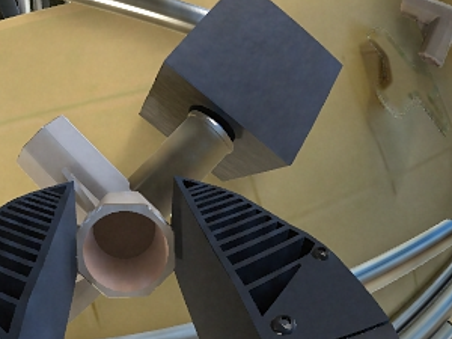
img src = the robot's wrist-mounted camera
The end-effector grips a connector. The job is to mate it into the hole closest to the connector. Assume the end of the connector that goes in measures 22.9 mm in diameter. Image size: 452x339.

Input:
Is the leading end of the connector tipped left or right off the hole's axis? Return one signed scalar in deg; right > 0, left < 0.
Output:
7
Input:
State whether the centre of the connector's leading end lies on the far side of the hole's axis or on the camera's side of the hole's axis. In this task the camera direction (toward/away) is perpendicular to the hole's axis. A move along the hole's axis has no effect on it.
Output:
Camera's side
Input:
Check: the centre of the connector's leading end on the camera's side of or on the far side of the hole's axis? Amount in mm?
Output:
Camera's side, 8.2 mm
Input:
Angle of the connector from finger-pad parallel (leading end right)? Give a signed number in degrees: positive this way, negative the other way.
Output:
46
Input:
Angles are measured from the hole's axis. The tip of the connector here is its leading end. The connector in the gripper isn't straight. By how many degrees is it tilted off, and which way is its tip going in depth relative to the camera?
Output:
8°, tip toward the camera
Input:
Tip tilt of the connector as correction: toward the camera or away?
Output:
As correction, the tip should be tilted 8° away from the camera.
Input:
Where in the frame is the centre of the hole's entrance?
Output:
x=211, y=124
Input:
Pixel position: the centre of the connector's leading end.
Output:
x=216, y=125
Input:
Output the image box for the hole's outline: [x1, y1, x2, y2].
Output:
[188, 104, 235, 142]
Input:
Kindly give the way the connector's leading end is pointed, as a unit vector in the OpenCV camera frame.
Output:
[0.69, -0.70, 0.18]
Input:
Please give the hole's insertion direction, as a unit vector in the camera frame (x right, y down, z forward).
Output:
[0.59, -0.74, 0.32]
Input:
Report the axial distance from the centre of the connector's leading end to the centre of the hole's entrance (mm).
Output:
2.7 mm
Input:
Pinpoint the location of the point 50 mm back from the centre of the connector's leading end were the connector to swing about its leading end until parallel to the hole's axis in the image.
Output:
x=140, y=228
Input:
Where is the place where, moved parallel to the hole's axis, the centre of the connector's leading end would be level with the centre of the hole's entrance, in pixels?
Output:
x=220, y=120
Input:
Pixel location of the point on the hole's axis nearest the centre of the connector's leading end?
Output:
x=208, y=128
